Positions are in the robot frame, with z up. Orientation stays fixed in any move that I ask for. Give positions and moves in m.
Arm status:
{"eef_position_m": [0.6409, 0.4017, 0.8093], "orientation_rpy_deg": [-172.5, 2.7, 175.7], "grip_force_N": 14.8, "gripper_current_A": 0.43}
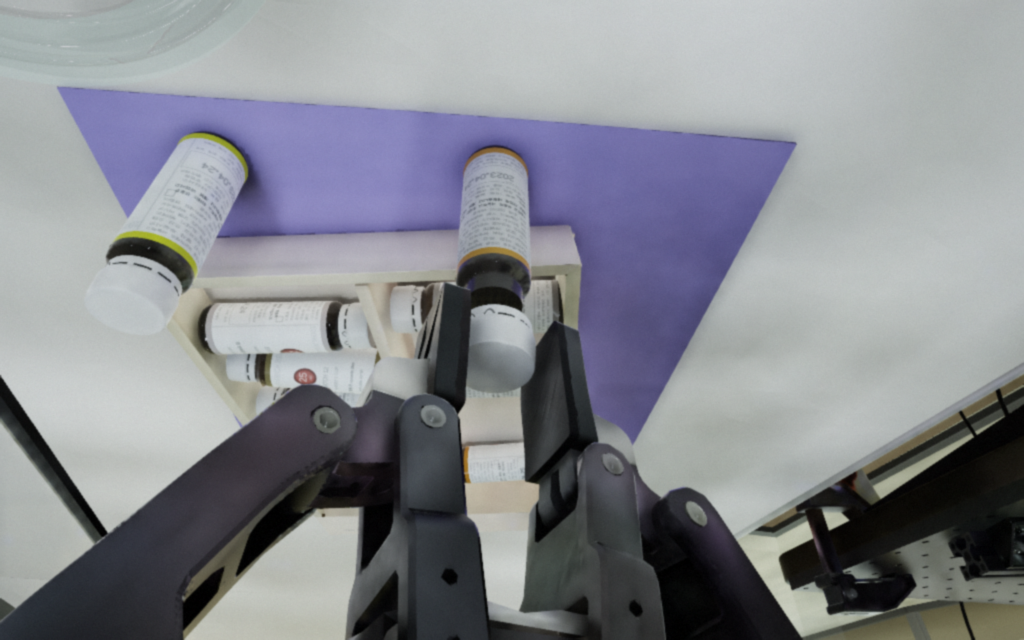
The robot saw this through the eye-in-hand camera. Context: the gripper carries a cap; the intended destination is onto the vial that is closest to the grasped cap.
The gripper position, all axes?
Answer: [0.6409, 0.4017, 0.8093]
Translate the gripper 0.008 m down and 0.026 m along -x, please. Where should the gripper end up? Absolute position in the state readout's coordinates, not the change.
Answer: [0.6149, 0.4017, 0.8013]
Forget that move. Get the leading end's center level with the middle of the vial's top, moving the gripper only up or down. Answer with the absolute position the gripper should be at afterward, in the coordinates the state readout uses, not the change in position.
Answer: [0.6409, 0.4017, 0.7920]
